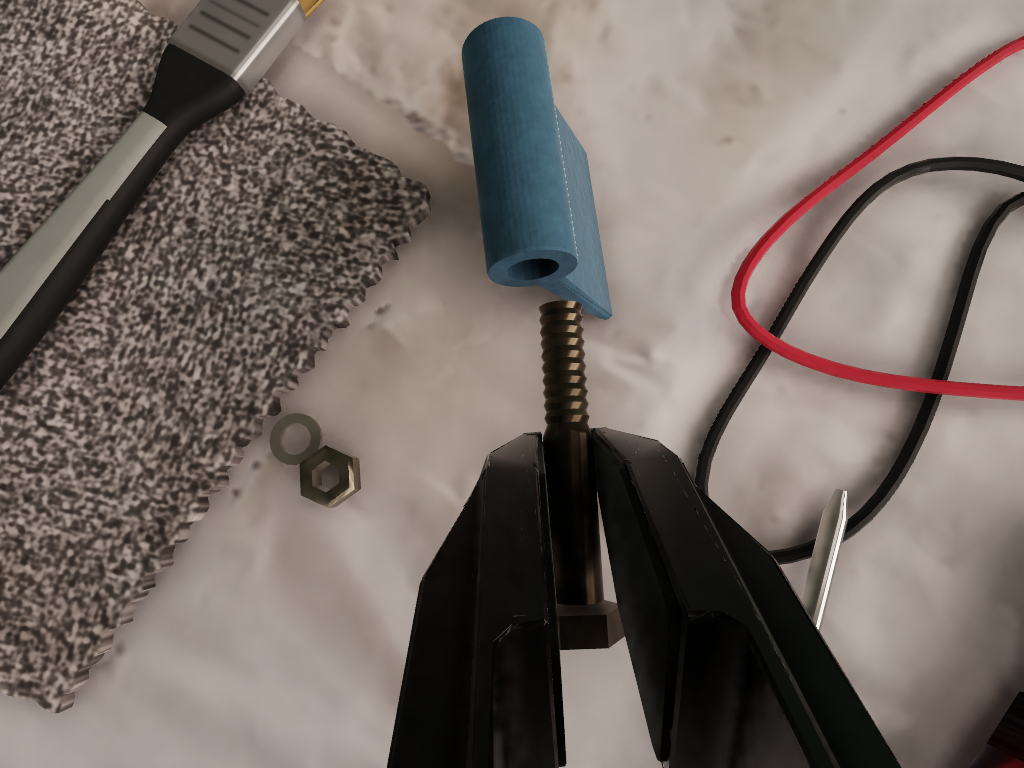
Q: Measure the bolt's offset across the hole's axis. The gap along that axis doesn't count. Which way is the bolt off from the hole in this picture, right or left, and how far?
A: Right, 4.2 mm
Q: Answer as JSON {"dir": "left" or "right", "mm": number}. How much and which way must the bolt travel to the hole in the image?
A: {"dir": "left", "mm": 4.2}
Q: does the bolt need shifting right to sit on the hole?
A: no
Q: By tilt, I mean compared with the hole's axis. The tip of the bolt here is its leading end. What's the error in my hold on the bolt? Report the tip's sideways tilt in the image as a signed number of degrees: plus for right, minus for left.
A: 4°
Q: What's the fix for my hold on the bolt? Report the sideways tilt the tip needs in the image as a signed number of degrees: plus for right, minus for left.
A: -4°
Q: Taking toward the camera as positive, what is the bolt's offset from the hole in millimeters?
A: -2.5 mm
